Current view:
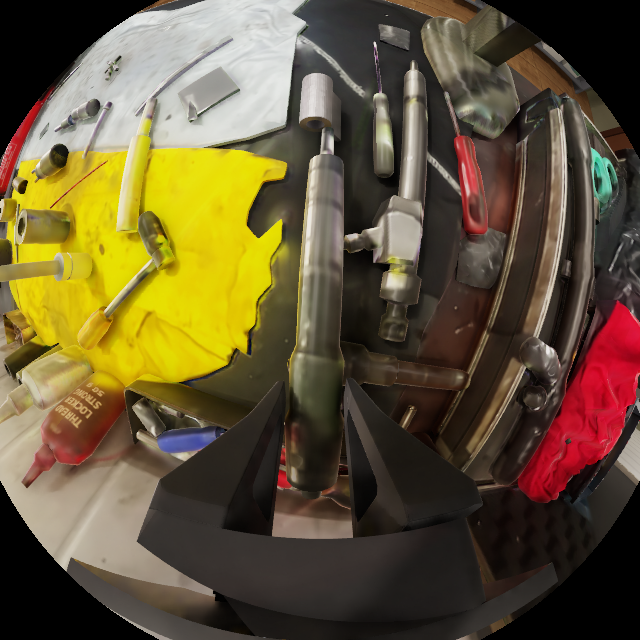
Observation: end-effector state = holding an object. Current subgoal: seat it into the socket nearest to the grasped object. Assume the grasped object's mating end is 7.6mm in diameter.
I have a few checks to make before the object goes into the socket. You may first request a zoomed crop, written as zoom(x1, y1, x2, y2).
zoom(280, 90, 380, 190)
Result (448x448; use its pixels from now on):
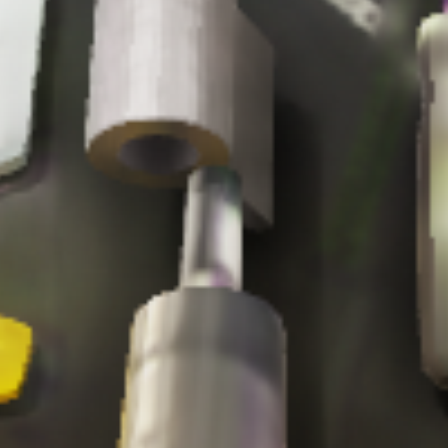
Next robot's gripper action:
Swing the object's back end 15° farther from the camera, pivoting on its leading end. Move the object 8 mm left and 4 mm closer to the camera. Then push it straight in.
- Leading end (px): (215, 179)
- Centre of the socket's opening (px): (158, 154)
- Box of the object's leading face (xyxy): [189, 162, 241, 196]
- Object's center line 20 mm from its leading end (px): (210, 282)
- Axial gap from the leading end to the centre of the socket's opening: 2 mm
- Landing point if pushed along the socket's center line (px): (215, 170)
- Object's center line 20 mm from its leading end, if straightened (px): (211, 301)
